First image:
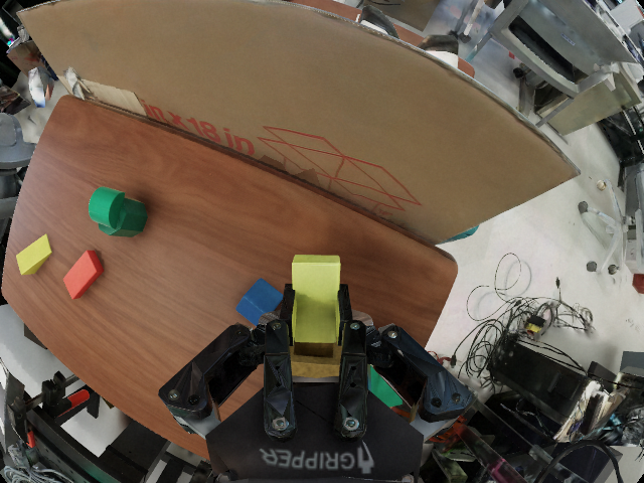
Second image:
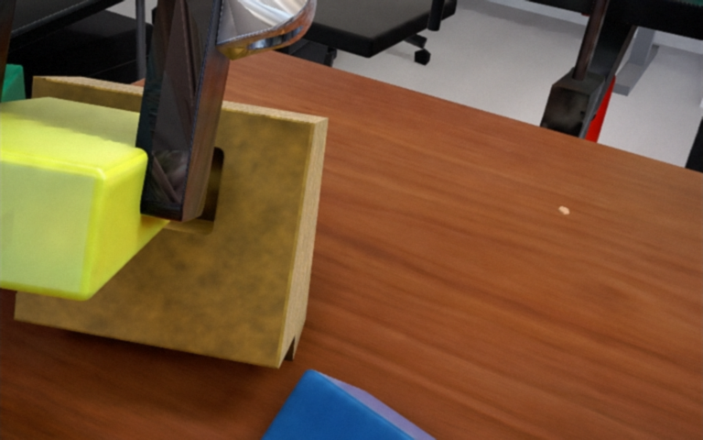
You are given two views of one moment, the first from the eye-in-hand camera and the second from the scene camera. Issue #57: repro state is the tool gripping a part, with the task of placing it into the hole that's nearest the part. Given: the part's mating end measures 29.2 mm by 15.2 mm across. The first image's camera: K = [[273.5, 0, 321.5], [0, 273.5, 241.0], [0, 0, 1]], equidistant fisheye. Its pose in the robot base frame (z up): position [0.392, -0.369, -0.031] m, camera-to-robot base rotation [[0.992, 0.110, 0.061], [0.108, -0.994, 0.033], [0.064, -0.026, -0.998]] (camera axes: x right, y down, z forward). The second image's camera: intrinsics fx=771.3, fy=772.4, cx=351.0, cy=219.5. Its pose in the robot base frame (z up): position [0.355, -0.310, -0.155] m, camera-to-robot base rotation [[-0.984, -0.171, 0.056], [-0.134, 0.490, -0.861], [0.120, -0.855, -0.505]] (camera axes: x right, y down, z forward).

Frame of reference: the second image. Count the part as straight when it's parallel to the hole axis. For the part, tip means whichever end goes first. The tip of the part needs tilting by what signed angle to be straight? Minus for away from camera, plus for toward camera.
+5°
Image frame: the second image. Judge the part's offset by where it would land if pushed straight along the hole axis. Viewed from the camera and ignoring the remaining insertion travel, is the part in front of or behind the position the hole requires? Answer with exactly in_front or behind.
in_front
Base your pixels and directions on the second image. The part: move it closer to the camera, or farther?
Farther
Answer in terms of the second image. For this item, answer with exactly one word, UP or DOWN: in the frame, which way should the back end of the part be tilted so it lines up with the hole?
UP
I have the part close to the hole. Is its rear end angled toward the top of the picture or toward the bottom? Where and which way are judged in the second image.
Bottom
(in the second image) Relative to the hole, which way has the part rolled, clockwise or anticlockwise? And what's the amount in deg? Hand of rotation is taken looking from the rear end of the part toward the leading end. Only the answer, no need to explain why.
1° clockwise
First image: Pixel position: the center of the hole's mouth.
(314, 349)
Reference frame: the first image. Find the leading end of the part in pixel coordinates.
(315, 337)
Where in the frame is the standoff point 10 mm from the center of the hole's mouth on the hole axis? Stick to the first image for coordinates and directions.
(316, 339)
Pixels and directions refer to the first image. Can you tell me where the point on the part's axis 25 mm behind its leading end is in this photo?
(316, 307)
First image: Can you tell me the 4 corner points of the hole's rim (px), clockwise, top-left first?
(294, 339), (334, 343), (336, 358), (293, 354)
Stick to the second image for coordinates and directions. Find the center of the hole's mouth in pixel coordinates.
(142, 180)
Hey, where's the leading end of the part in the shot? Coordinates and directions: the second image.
(119, 150)
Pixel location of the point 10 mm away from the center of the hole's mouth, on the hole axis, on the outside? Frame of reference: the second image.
(124, 186)
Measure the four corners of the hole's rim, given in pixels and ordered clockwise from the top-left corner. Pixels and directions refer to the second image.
(70, 122), (224, 148), (213, 236), (62, 210)
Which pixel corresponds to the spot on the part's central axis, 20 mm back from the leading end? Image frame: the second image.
(83, 165)
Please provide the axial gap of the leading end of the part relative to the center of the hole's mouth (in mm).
18.2
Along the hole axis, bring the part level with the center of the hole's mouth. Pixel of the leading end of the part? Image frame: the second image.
(153, 142)
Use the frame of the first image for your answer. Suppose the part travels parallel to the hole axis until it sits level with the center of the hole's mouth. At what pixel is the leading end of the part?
(313, 355)
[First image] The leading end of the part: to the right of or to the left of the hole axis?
left
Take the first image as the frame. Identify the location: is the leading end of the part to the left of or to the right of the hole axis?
left
